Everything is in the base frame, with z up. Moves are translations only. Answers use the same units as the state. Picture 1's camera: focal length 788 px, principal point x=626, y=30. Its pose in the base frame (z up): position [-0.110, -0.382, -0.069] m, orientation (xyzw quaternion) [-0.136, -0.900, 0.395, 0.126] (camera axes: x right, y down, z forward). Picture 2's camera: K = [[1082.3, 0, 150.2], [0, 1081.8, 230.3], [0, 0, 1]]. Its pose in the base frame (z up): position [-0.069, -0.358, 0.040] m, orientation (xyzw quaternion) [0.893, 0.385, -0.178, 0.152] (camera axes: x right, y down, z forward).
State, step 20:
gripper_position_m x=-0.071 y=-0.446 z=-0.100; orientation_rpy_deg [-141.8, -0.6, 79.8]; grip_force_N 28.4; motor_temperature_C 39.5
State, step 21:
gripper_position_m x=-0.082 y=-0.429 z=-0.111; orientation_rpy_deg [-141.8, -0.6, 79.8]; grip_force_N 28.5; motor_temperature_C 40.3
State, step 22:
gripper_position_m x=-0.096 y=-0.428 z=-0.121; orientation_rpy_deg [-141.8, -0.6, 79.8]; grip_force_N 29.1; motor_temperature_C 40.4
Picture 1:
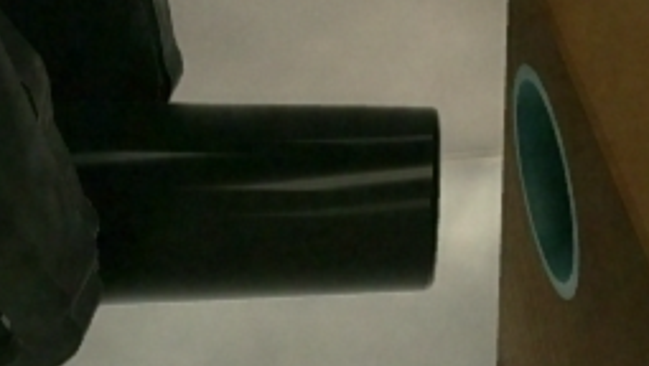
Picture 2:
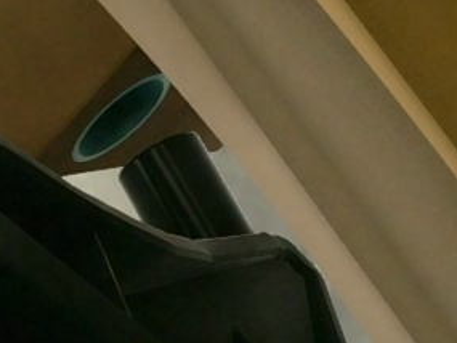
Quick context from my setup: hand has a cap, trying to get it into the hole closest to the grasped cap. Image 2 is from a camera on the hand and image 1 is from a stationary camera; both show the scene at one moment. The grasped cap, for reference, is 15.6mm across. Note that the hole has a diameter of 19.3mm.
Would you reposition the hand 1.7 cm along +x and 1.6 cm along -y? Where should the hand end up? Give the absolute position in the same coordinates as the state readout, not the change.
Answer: x=-0.079 y=-0.444 z=-0.121
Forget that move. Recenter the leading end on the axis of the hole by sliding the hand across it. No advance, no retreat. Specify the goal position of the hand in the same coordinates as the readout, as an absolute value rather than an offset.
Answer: x=-0.096 y=-0.430 z=-0.124
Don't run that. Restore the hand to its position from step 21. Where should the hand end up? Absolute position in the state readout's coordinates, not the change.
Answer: x=-0.082 y=-0.429 z=-0.111
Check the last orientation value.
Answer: [-141.8, -0.6, 79.8]
